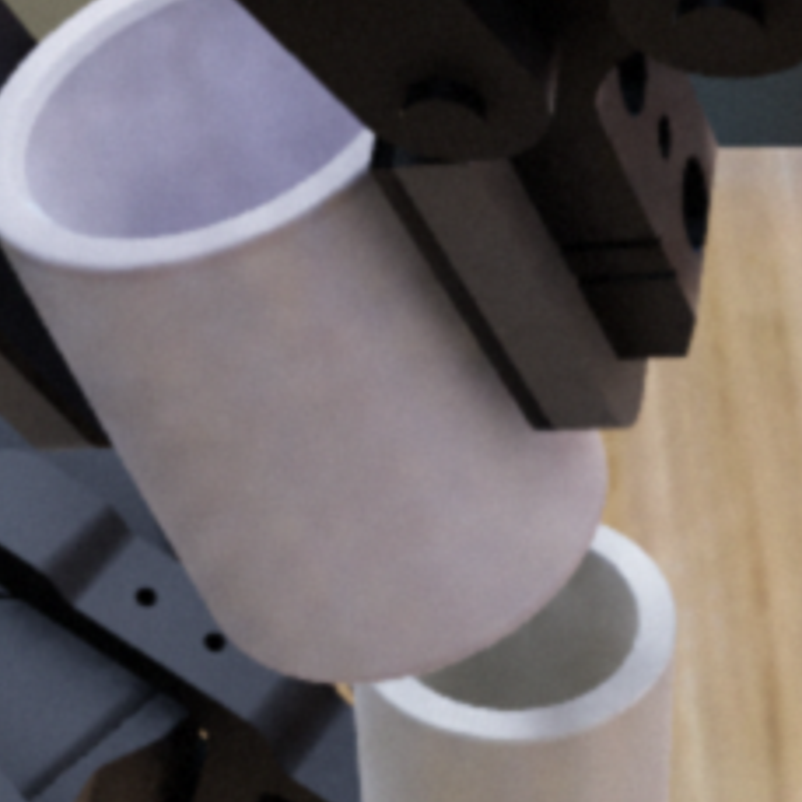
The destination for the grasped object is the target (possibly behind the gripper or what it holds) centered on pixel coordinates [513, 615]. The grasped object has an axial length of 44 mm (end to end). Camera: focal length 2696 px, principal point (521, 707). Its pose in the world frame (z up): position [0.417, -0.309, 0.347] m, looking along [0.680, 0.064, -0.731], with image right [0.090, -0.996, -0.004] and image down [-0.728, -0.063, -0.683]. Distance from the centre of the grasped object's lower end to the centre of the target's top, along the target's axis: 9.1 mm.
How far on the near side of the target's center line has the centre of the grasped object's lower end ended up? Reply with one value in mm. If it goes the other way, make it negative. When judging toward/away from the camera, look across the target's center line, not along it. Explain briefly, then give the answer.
Leading end at (403, 519), target at (513, 615)
Gap along the axis ≈ 9.1 mm
Pushed straight on, it lands at (407, 601)
Its miss has a component of 17.0 px to the far side
Scale that way ≈ 8.63 px/mm
Offset = 17.0 / 8.63 = 2.0 mm
Final answer: -2.0

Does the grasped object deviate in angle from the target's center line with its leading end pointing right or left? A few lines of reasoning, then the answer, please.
Leading end at (403, 519)
30 mm back along its center line: (273, 242)
If it were straight, that would be at (388, 211)
The difference has a component of 116.3 px left
At about 14.04 px/mm, that's 116.3 / 14.04 = 8.3 mm
Its rear end leans asin(8.3 / 30) = 16° that way, so its leading end points right
Final answer: right

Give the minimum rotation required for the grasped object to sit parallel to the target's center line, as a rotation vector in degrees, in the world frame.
[16, 5, 0]

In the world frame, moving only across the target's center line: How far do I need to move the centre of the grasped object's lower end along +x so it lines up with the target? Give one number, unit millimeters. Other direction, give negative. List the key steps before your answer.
Move right ≈ 8.6 mm, along [0.13, -0.99, 0.00]
Move to the far side ≈ -2.0 mm, along [0.99, 0.13, 0.00]
x: 8.6 × 0.13 + -2.0 × 0.99 = -0.9 mm
Final answer: -0.9

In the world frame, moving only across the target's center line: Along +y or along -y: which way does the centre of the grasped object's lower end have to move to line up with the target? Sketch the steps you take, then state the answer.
Move right ≈ 8.6 mm, along [0.13, -0.99, 0.00]
Move to the far side ≈ -2.0 mm, along [0.99, 0.13, 0.00]
y: 8.6 × -0.99 + -2.0 × 0.13 = -8.8 mm
Final answer: -y

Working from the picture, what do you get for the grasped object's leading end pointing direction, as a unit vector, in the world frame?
[0.09, -0.27, -0.96]

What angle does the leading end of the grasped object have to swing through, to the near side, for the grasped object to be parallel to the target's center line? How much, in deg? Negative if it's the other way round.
3

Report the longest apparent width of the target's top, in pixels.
330 px

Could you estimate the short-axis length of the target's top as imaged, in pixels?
230 px

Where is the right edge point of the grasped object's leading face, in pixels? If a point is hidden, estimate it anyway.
(609, 472)

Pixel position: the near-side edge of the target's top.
(519, 737)

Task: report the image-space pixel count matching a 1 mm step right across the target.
12.3

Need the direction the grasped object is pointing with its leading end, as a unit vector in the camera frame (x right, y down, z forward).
[0.28, 0.61, 0.74]
